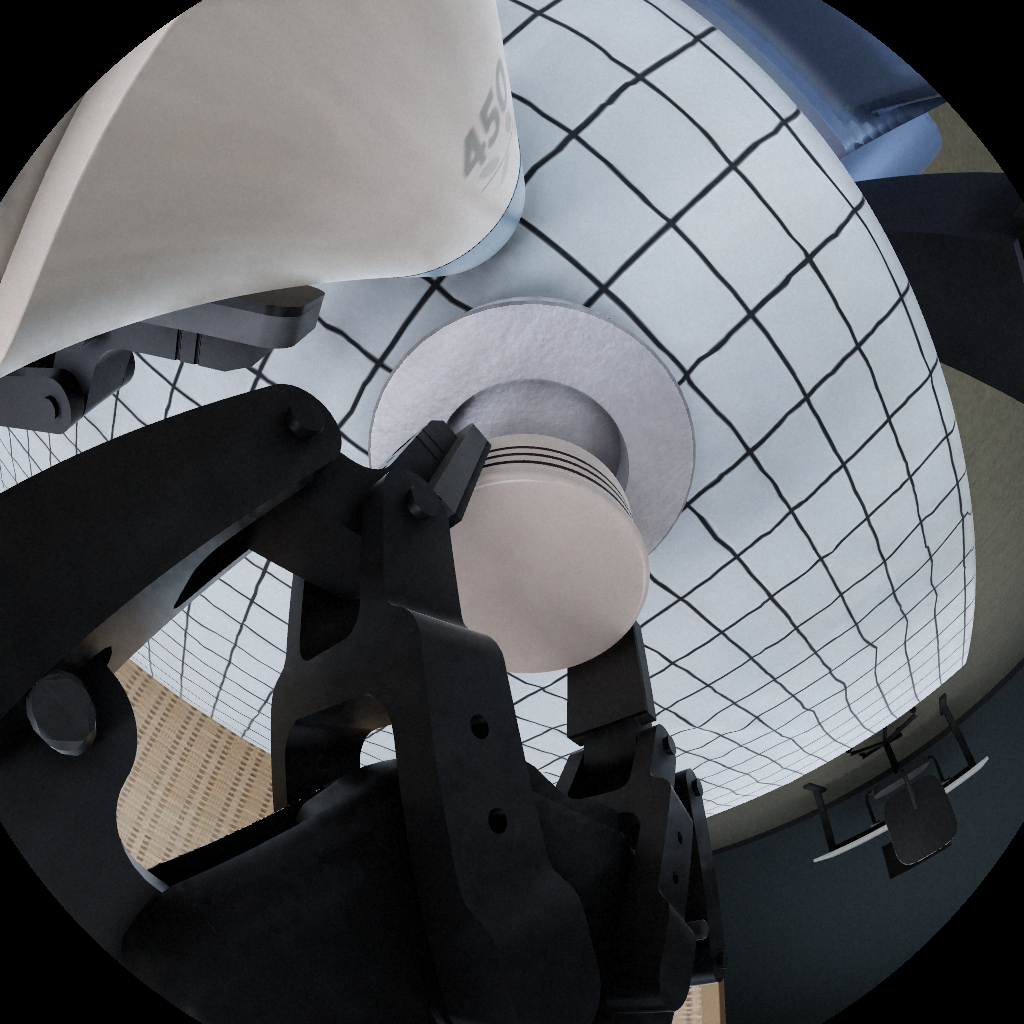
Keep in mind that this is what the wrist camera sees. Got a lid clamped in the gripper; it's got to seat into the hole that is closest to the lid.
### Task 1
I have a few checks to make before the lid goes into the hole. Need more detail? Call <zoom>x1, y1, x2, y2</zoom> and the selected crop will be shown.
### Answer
<zoom>320, 280, 740, 700</zoom>
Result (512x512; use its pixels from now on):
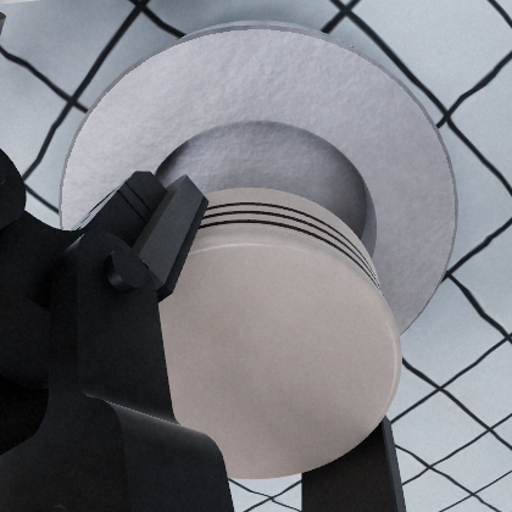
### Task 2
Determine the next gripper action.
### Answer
Tilt the lid's back end 4 degrees to the far side, pivoting on its leading end. Shift the lid 7.1 mm to the near side. Then slide it straight in.
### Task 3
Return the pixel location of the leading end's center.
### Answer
[251, 312]
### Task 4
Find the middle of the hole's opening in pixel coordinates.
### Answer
[257, 238]
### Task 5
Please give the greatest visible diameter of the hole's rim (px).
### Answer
239
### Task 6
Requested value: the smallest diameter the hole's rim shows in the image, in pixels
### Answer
212
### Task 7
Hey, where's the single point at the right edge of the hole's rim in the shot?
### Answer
[375, 245]
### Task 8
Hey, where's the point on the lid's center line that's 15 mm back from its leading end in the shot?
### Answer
[248, 348]
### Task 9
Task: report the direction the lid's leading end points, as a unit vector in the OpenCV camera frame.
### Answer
[0.07, -0.48, 0.88]
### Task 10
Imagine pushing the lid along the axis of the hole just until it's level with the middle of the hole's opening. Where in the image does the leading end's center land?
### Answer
[253, 260]
